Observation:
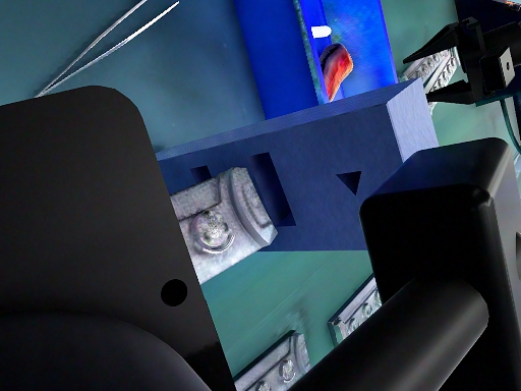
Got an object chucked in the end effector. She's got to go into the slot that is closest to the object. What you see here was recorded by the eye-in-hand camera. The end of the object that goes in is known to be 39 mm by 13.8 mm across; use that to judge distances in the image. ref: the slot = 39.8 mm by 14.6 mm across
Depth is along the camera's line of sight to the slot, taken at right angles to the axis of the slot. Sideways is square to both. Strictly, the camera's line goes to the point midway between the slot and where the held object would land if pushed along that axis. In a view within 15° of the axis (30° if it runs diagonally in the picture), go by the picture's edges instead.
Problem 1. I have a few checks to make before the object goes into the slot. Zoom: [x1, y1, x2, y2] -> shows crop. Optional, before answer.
[180, 90, 350, 260]
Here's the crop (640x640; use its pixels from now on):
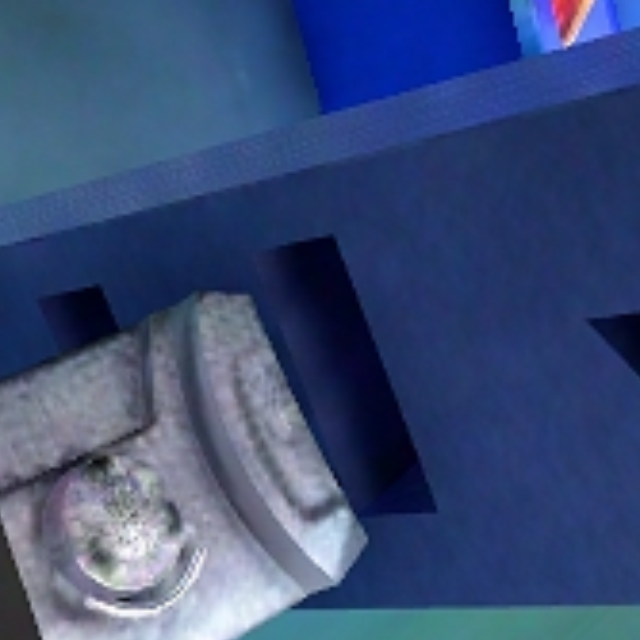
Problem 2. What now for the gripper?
Tilt the object's tail end 9 deg toward the bottom of the picture and 5 deg toward the viewer, pivoting on its leading end. Turn it 14 deg clockwise, as seen from its tail end. Then push it straight in.
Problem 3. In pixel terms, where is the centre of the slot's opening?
(345, 382)
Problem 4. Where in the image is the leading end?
(278, 431)
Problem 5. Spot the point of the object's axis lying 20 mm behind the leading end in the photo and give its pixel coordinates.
(158, 491)
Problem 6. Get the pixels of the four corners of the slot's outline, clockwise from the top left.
(250, 252), (334, 234), (439, 512), (355, 517)
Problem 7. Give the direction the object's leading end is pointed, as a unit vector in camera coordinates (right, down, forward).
[0.70, -0.34, 0.63]
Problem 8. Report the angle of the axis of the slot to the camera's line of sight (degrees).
44 deg
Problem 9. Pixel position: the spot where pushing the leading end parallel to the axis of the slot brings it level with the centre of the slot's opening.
(343, 382)
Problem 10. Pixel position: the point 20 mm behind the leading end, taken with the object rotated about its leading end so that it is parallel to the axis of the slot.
(179, 507)
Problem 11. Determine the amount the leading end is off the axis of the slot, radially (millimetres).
0.3 mm
